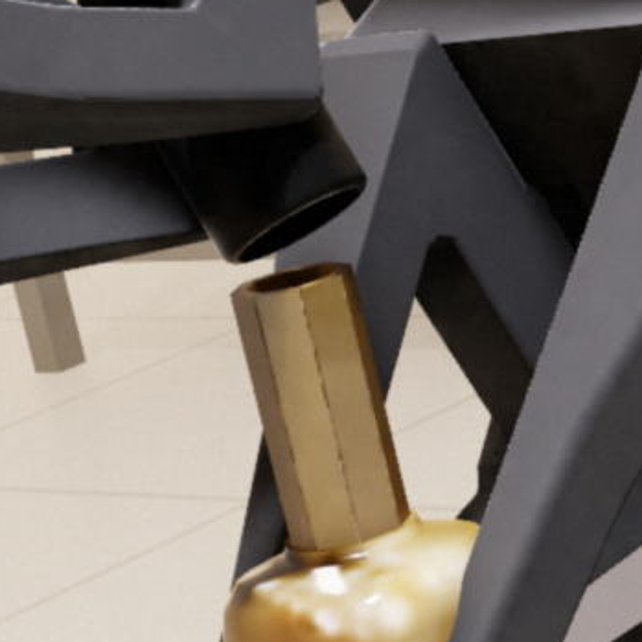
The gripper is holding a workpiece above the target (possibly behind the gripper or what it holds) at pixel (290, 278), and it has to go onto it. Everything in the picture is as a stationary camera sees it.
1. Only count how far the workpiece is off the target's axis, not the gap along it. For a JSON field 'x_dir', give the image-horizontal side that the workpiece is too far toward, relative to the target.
right
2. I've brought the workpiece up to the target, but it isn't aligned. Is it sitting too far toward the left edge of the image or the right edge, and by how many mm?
The right edge, 2.0 mm
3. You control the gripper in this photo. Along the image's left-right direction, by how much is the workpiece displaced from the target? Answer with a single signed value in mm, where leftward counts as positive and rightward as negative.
-2.0 mm
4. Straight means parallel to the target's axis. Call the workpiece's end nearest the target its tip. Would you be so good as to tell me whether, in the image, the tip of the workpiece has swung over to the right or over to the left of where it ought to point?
It has swung 17° over to the right.
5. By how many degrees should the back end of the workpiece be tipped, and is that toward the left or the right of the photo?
17°, toward the right.
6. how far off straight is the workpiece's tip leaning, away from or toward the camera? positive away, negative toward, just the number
-21°
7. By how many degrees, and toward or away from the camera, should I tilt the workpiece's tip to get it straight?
21 degrees, away from the camera.
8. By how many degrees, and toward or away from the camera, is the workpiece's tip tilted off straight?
21 degrees, toward the camera.
